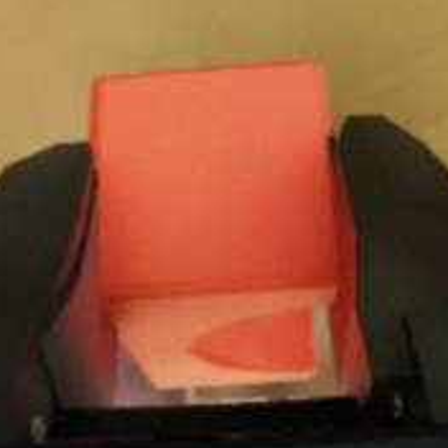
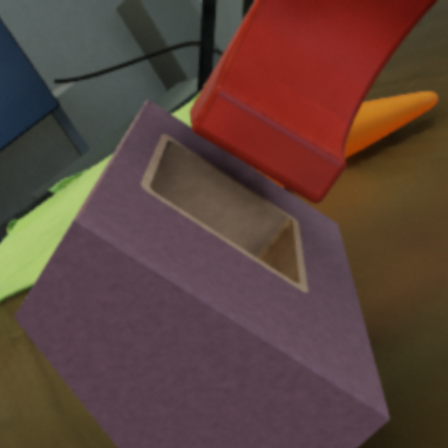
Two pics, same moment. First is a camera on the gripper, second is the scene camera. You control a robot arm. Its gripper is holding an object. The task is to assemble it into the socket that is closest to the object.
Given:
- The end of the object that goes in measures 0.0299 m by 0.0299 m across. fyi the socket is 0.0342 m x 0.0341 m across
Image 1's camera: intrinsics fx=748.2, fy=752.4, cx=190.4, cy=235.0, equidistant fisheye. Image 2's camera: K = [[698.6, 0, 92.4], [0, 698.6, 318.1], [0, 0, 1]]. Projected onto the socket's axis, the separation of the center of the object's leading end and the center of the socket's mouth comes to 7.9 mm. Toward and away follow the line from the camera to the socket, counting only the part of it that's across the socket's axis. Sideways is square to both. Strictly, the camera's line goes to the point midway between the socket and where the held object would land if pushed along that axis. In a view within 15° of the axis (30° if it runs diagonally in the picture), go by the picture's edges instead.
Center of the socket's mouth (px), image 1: (277, 314)
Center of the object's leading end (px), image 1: (229, 307)
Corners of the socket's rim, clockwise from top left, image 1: (190, 236), (350, 237), (366, 395), (194, 399)
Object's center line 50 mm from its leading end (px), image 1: (209, 199)
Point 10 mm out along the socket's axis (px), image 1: (285, 298)
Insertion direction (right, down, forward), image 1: [-0.05, 0.41, 0.91]
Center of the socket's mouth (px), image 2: (228, 205)
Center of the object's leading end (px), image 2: (247, 156)
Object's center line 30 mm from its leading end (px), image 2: (333, 23)
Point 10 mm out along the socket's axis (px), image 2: (258, 166)
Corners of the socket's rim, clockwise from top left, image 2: (168, 138), (292, 219), (300, 285), (148, 188)
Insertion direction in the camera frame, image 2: [-0.49, 0.70, 0.52]
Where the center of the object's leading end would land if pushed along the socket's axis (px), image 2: (226, 186)
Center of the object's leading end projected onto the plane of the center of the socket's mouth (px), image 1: (225, 320)
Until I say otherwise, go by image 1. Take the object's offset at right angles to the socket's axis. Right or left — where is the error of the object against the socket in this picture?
Left
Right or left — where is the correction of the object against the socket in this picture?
Right
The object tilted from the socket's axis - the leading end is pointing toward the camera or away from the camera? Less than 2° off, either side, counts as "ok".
Away
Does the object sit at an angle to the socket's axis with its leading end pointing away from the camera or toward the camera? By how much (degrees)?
Away, 6°
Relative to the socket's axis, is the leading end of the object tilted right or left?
Right
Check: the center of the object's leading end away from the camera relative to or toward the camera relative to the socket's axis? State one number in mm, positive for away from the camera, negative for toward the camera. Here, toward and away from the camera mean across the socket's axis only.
-5.3
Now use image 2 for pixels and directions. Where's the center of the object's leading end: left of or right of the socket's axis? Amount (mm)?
Left, 2.9 mm
